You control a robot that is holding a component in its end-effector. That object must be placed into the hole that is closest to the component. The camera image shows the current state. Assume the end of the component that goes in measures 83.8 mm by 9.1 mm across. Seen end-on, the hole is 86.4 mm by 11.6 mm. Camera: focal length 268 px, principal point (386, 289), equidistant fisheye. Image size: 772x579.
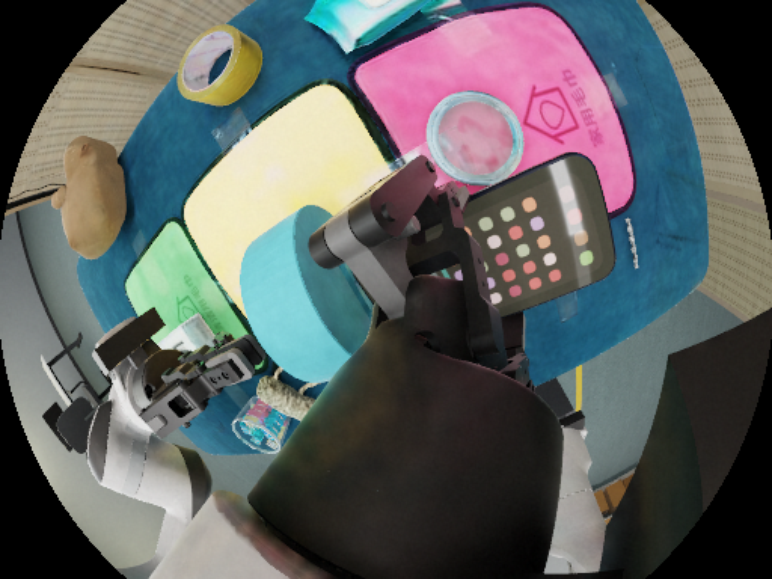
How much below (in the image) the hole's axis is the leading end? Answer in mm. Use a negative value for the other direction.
26.0
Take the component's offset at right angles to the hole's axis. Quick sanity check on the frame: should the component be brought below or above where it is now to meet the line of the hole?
Above
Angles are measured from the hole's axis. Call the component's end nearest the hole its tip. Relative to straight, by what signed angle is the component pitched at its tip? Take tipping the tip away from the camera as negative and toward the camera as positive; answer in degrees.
-15°
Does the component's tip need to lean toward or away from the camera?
It needs to lean toward the camera.
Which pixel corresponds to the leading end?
(377, 306)
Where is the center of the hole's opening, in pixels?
(350, 281)
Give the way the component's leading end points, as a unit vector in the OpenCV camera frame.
[-0.80, 0.35, 0.49]
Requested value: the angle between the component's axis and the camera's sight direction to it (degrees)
57
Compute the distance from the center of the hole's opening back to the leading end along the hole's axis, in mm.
12.0
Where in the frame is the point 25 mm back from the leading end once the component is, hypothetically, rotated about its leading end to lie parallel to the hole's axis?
(407, 293)
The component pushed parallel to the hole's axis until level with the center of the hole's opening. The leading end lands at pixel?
(363, 312)
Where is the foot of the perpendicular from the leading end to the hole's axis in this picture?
(363, 274)
